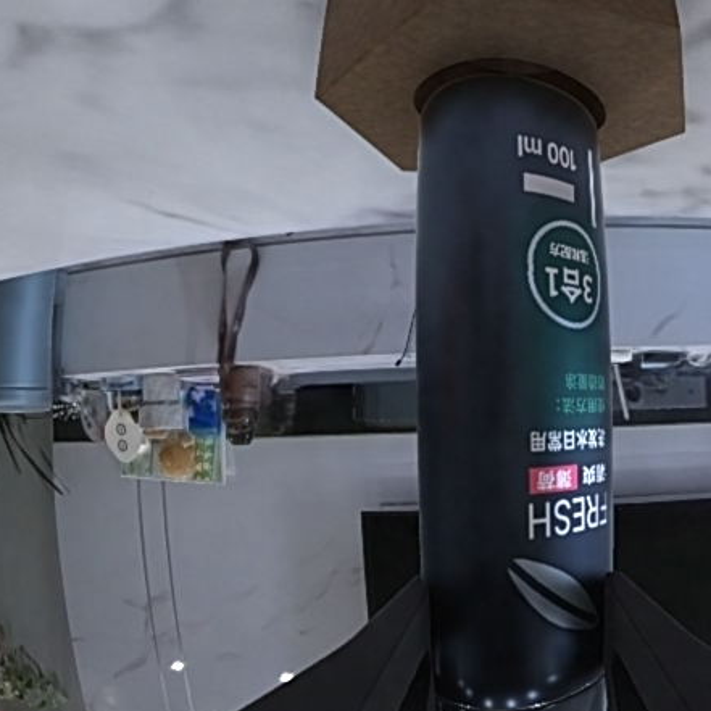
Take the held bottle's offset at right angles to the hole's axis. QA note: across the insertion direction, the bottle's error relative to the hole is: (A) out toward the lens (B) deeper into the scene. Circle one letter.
A
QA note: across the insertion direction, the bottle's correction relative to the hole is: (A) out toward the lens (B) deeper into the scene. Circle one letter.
B
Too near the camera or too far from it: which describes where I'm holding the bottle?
Too near the camera.
